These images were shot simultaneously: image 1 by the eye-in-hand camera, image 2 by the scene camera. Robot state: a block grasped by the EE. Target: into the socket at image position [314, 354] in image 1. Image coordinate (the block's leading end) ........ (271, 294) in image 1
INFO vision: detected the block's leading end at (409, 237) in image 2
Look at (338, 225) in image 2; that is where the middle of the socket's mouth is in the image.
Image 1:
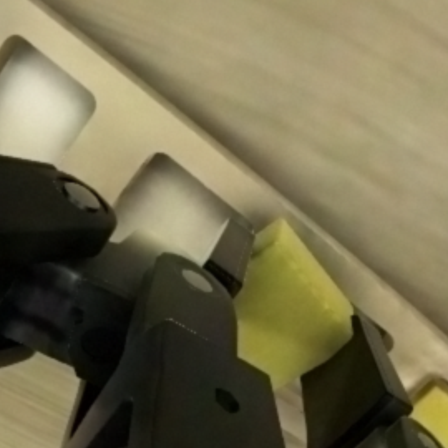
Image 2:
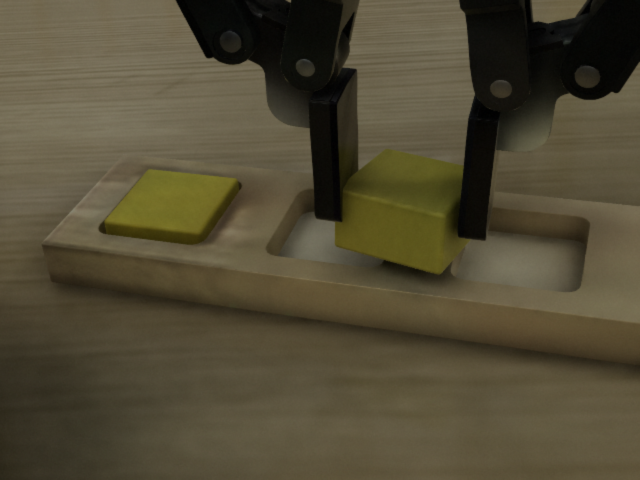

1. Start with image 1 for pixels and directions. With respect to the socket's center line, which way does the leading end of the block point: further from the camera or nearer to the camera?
nearer

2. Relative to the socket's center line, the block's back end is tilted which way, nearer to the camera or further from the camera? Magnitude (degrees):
2 degrees further

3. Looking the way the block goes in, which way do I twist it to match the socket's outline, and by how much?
Counterclockwise, 12°

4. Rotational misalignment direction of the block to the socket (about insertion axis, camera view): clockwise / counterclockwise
clockwise

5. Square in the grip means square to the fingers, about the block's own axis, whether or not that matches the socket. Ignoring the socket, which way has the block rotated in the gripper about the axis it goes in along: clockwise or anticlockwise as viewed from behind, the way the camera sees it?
clockwise

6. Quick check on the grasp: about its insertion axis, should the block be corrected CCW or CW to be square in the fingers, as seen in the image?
CCW

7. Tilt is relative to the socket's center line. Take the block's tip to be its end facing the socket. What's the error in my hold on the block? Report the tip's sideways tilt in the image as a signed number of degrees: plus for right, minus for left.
6°

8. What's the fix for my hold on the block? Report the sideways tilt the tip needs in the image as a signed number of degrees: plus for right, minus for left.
-6°

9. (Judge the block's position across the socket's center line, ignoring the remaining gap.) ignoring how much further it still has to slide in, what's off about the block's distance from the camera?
it's too close

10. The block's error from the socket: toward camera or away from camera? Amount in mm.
Toward camera, 22 mm.
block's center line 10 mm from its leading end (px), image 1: (267, 313)
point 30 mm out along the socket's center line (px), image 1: (326, 420)
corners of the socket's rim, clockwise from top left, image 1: (313, 272), (399, 342), (314, 421), (227, 363)
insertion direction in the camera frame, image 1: [-0.04, -0.31, 0.95]
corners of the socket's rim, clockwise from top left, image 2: (301, 186), (410, 198), (380, 268), (261, 253)
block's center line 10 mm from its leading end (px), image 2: (411, 204)
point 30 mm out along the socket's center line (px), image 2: (333, 131)
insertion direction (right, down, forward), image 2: [0.06, 0.83, 0.56]
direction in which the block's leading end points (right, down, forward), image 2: [-0.01, 0.88, 0.48]
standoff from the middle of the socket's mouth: 4 mm
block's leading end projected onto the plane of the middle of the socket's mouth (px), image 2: (409, 249)
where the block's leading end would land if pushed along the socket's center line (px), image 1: (271, 288)

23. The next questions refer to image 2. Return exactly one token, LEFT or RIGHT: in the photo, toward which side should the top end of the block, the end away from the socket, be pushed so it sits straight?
LEFT
